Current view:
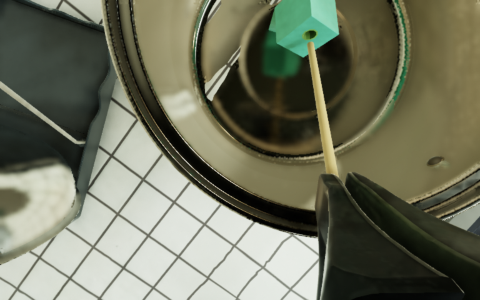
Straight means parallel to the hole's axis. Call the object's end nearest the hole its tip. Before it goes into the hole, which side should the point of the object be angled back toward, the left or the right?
It should be angled back toward the right.

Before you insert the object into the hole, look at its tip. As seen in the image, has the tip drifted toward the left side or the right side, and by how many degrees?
The left side, 3 degrees

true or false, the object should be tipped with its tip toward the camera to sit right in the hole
true
